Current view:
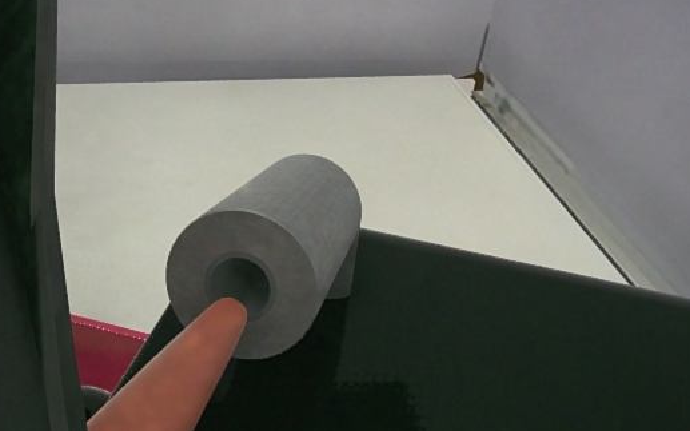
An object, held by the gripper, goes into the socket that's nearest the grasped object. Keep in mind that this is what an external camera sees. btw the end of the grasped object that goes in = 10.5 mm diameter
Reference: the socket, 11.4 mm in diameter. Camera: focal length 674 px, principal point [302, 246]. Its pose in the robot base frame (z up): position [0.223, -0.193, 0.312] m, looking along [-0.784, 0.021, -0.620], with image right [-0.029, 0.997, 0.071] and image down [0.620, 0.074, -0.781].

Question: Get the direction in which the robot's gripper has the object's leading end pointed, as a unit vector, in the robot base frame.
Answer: [-0.92, 0.19, -0.33]
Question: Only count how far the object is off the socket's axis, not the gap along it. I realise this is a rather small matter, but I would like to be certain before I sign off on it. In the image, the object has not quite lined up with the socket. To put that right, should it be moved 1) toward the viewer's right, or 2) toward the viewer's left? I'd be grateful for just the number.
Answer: 2
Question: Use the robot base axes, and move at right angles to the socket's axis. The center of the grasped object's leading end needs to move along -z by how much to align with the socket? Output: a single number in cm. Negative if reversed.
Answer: -0.05
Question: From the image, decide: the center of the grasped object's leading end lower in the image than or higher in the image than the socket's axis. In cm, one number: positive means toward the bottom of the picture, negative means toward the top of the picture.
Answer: 0.07
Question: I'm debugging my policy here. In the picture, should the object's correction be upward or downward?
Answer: Upward
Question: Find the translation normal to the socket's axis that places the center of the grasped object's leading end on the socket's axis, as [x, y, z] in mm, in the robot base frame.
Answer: [-0.5, -1.4, 0.5]
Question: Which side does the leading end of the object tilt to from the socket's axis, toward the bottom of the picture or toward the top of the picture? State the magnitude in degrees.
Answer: 0°
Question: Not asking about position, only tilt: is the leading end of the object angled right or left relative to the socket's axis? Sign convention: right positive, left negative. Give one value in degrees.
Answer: -1
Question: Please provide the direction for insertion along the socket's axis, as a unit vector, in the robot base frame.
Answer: [-0.92, 0.21, -0.33]
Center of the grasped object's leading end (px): [231, 312]
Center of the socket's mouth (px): [239, 287]
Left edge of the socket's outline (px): [210, 284]
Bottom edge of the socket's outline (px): [240, 316]
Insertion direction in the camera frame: [0.21, -0.30, 0.93]
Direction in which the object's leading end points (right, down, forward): [0.20, -0.30, 0.93]
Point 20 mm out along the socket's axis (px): [200, 333]
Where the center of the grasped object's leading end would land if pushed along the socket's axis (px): [247, 291]
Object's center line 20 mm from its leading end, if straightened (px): [186, 367]
